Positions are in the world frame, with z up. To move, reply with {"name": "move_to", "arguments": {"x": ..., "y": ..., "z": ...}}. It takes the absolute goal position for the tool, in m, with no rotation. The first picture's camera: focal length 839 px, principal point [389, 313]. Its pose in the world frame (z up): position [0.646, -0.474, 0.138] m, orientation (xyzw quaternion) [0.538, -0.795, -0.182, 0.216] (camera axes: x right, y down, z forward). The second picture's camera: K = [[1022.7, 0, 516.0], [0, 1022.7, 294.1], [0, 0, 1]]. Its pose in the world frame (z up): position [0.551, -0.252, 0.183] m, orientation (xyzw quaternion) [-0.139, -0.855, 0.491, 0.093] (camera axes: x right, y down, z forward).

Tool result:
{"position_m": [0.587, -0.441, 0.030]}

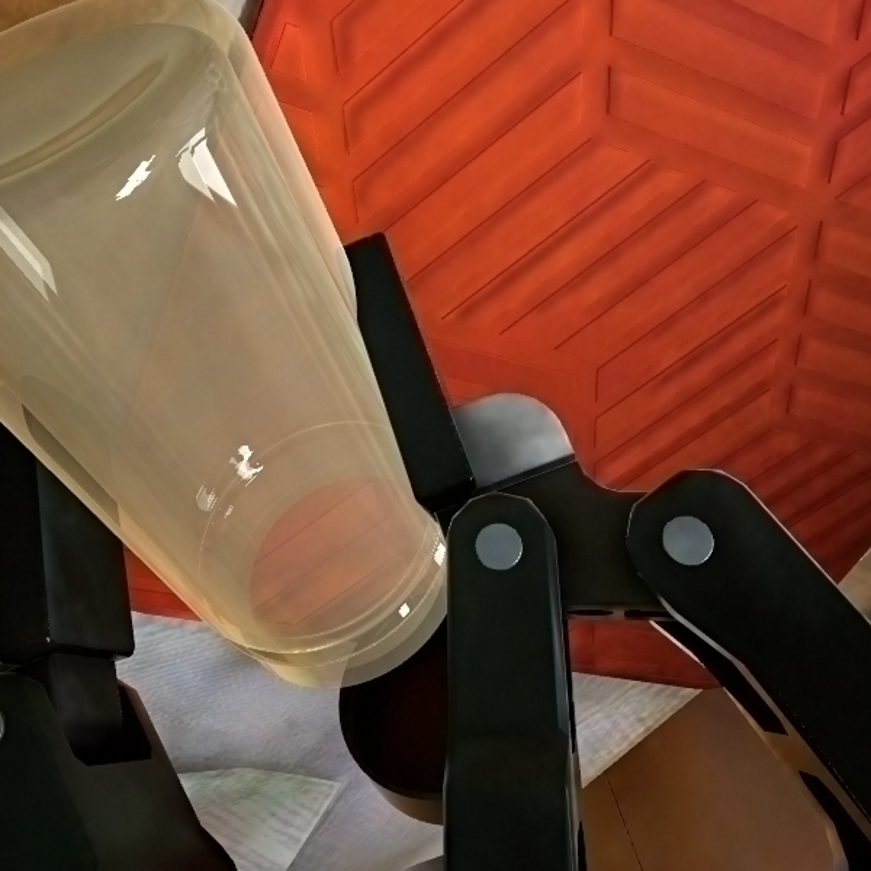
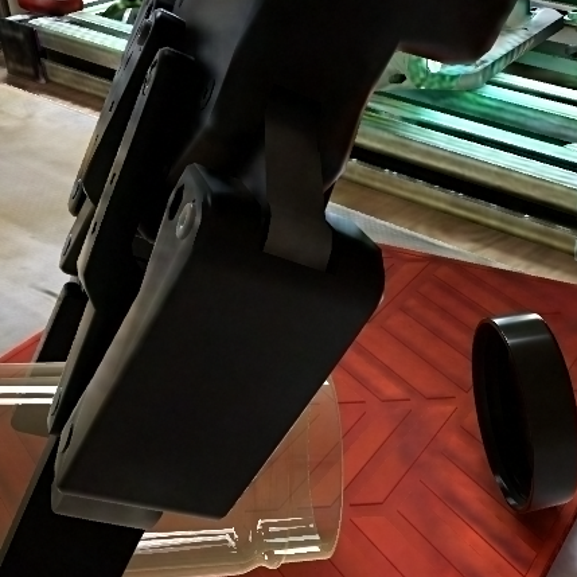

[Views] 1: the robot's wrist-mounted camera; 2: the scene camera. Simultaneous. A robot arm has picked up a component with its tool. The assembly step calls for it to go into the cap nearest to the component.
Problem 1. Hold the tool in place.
{"name": "move_to", "arguments": {"x": 0.587, "y": -0.441, "z": 0.030}}
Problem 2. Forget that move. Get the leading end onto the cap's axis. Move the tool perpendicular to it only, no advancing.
{"name": "move_to", "arguments": {"x": 0.587, "y": -0.447, "z": 0.028}}
